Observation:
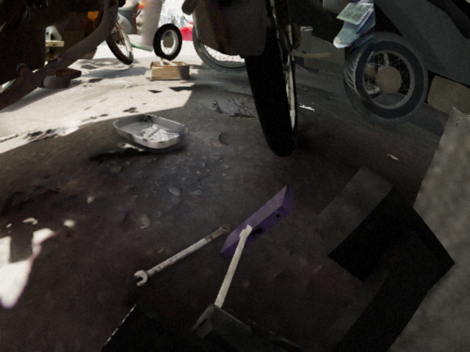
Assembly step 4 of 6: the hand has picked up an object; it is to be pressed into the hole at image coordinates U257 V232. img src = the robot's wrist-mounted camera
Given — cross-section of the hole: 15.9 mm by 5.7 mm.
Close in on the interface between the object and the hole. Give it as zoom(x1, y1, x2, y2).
zoom(190, 180, 290, 280)
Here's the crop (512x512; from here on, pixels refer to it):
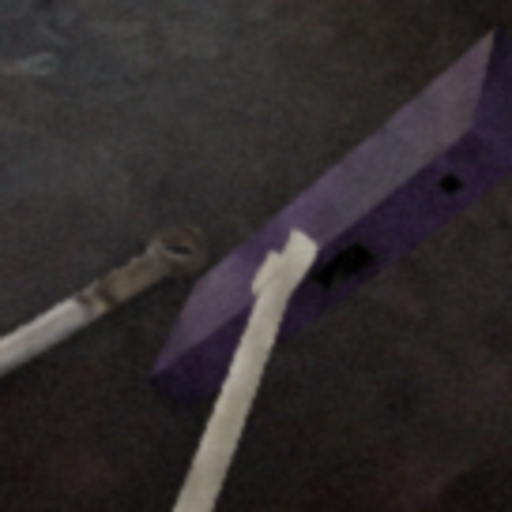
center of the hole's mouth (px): [342, 266]
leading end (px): [292, 246]
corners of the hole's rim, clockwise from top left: [310, 276], [355, 241], [376, 257], [330, 291]
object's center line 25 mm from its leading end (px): [264, 321]
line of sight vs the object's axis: 37°
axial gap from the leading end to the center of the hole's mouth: 10.4 mm
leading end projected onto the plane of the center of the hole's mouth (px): [305, 214]
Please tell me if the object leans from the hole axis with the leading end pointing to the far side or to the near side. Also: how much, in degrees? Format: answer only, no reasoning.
far side, 7°
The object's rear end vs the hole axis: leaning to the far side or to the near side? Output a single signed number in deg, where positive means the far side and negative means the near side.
-7
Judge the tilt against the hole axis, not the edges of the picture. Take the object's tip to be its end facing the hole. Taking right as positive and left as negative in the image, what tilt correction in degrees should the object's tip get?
2°
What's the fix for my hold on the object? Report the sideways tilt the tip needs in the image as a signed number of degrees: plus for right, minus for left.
2°
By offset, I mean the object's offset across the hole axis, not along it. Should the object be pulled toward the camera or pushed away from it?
pushed
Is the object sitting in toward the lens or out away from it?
in
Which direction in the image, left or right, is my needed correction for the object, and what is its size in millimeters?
Right, 11.4 mm
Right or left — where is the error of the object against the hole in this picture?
Left
